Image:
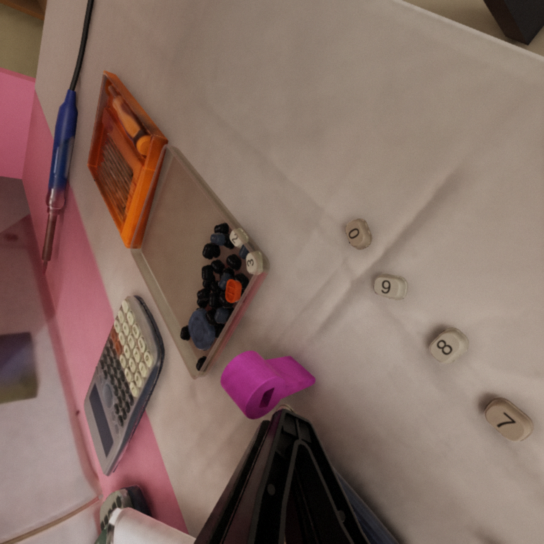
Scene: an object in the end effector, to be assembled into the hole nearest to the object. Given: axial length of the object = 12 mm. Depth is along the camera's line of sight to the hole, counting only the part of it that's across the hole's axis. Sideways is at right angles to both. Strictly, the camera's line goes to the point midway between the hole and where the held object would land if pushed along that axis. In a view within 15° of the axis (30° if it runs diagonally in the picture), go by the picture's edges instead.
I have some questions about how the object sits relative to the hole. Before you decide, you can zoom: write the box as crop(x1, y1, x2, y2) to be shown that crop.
crop(230, 350, 330, 450)
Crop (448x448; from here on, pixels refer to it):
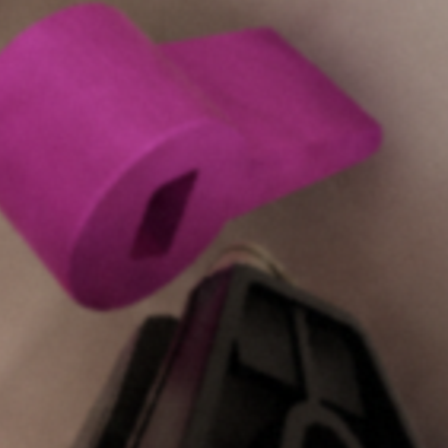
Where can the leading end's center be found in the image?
(206, 266)
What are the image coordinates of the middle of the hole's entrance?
(162, 218)
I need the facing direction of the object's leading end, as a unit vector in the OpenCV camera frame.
[-0.68, -0.64, 0.36]
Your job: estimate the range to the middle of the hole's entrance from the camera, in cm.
14.1 cm
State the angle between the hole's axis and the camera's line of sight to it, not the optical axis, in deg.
61°
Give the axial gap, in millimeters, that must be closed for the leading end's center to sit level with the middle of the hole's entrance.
5 mm
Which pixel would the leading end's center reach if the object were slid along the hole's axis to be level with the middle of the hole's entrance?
(170, 226)
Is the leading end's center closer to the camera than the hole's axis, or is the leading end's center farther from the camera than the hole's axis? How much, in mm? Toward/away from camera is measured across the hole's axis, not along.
Farther, 2 mm
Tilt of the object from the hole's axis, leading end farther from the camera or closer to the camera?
Closer
